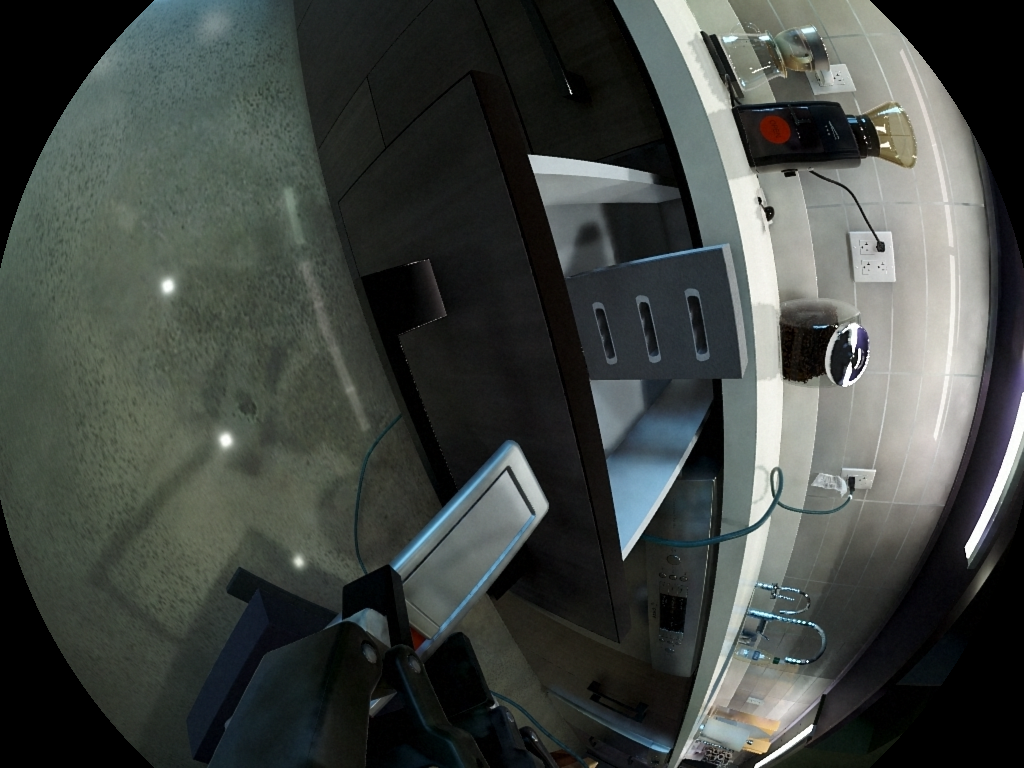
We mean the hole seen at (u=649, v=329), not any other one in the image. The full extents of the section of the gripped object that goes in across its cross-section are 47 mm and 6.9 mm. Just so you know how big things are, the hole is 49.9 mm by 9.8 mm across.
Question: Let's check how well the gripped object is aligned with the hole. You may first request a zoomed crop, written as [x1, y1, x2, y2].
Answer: [310, 300, 750, 740]
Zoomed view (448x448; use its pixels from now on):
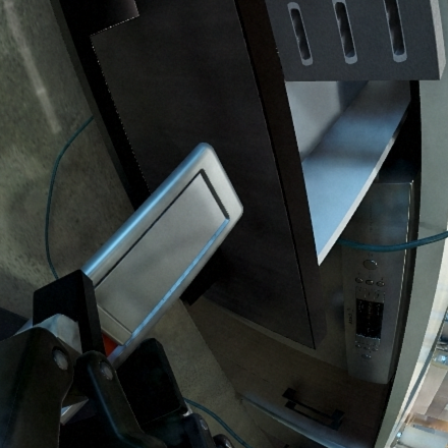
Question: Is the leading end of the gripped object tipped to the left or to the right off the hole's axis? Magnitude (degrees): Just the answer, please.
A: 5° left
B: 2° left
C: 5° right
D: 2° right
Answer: A
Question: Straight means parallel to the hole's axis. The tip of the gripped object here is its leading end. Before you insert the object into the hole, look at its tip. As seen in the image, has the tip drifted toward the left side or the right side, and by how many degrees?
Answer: The left side, 5 degrees
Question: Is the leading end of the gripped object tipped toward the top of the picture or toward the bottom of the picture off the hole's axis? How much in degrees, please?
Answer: 7° up
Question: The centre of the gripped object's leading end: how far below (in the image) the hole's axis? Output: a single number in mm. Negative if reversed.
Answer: 5.2
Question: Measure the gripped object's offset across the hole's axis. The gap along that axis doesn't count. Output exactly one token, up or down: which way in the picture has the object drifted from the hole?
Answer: down
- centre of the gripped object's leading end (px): (226,176)
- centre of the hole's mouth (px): (345,30)
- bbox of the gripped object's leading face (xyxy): [205, 140, 244, 206]
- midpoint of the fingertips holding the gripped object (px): (101,316)
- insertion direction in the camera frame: [0.65, -0.42, 0.63]
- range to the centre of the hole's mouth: 32.2 cm
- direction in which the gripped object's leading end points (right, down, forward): [0.58, -0.55, 0.61]
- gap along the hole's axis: 188.3 mm
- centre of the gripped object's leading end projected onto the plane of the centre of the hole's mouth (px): (364,42)
